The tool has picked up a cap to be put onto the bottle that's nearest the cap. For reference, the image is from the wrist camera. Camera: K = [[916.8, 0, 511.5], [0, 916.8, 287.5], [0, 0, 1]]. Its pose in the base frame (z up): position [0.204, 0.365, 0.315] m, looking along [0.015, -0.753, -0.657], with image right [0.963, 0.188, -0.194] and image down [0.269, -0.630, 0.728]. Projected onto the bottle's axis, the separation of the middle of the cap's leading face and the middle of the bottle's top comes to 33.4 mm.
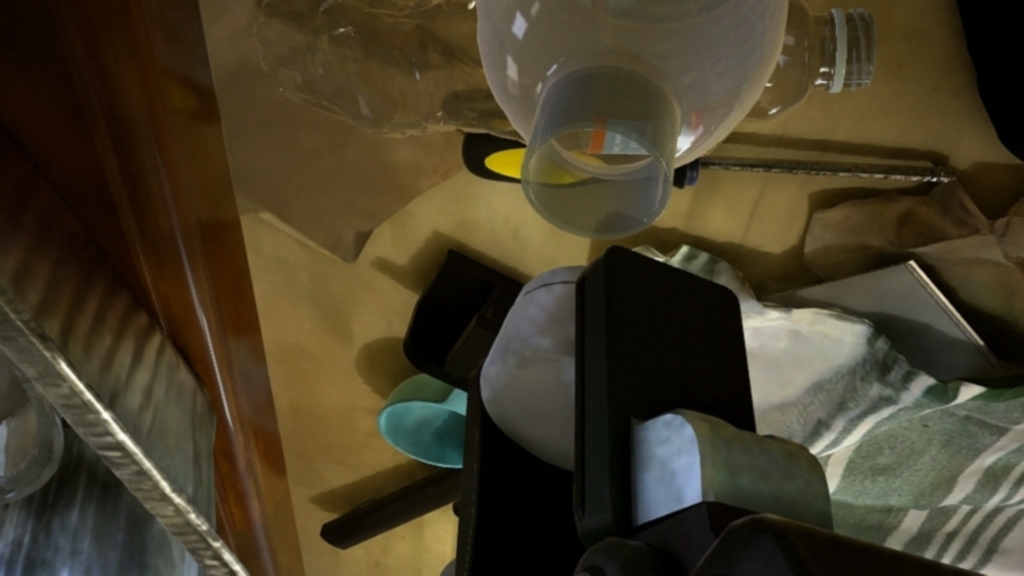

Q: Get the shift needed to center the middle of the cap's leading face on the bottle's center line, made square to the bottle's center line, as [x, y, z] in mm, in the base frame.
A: [-5.0, -2.6, 0.0]
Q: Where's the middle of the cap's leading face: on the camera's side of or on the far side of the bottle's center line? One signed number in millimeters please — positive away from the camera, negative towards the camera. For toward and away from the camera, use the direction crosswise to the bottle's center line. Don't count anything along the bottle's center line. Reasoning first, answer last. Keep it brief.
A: Leading end at (600, 335), bottle at (594, 185)
Gap along the axis ≈ 33.4 mm
Pushed straight on, it lands at (627, 182)
Its miss has a component of 8.7 px towards the camera
Scale that way ≈ 4.54 px/mm
Offset = 8.7 / 4.54 = 1.9 mm
Final answer: -1.9
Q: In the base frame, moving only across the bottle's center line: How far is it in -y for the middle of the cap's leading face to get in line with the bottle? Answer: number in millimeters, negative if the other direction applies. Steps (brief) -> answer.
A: Move right ≈ -5.3 mm, along [0.99, 0.13, 0.00]
Move away from the camera ≈ 1.9 mm, along [0.13, -0.99, 0.00]
y: -5.3 × 0.13 + 1.9 × -0.99 = -2.6 mm
Final answer: +2.6
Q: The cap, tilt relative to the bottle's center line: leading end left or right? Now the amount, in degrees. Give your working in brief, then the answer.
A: Leading end at (600, 335)
10 mm back along its center line: (579, 386)
If it were straight, that would be at (591, 391)
The difference has a component of 12.2 px left
At about 7.45 px/mm, that's 12.2 / 7.45 = 1.6 mm
Its tail end leans asin(1.6 / 10) = 9° that way, so its leading end points right
Final answer: Right, 9 deg
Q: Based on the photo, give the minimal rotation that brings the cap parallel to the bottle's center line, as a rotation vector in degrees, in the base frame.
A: [1, 10, 0]
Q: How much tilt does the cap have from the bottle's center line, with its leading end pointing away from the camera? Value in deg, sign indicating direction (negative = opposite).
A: +3
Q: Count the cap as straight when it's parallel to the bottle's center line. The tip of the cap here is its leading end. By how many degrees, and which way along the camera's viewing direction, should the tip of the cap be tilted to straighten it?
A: 3° toward the camera
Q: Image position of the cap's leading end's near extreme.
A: (615, 269)
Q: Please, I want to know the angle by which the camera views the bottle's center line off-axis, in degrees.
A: 42 deg
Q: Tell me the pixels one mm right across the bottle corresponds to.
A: 6.0
